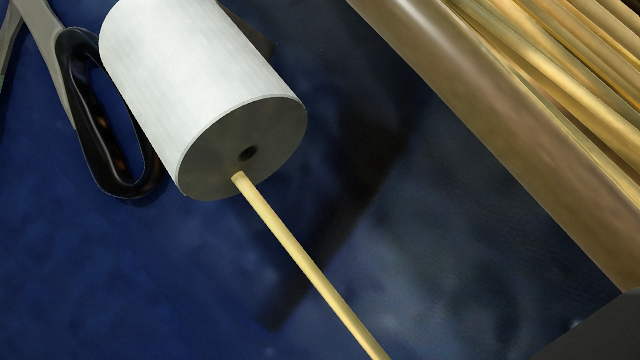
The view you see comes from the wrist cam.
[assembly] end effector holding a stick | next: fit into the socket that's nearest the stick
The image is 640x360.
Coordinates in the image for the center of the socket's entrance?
(248, 153)
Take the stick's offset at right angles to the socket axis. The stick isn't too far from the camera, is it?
Yes, it is.
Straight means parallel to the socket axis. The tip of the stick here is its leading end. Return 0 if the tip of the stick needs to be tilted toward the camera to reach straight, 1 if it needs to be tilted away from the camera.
1
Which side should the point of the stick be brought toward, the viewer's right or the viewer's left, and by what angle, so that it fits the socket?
The viewer's right, 4°
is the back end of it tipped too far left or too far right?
right
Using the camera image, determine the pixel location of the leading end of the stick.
(236, 174)
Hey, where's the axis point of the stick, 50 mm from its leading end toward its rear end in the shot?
(351, 317)
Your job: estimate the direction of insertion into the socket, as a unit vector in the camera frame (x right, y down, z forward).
[-0.58, -0.74, 0.34]
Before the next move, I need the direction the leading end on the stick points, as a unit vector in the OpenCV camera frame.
[-0.64, -0.77, 0.07]
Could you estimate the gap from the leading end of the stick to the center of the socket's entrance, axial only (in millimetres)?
1.4 mm
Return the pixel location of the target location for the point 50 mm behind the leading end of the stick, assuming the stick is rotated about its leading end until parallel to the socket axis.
(345, 333)
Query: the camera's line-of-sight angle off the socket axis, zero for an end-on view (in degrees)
60°
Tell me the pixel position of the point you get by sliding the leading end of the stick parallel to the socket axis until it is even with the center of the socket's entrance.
(233, 171)
